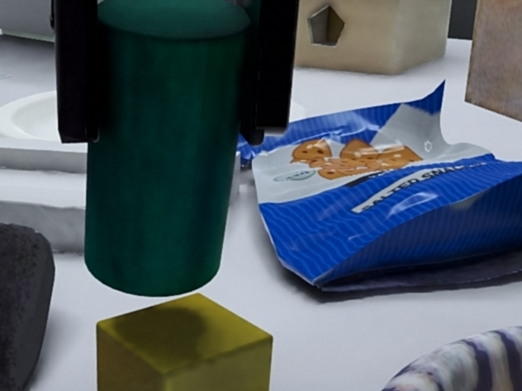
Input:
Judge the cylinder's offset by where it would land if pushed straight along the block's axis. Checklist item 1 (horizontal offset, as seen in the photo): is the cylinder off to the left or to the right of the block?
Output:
Left
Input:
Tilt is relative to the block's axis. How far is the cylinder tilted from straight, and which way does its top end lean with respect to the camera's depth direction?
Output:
10 degrees, top end toward the camera
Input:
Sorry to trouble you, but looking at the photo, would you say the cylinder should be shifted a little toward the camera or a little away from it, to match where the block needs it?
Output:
toward
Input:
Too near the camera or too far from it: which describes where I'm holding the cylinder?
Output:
Too far from it.
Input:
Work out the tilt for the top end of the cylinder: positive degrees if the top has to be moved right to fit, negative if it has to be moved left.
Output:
-4°
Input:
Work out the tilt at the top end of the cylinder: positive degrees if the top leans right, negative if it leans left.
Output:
+4°
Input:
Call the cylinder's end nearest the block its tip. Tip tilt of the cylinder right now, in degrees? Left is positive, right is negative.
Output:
+4°
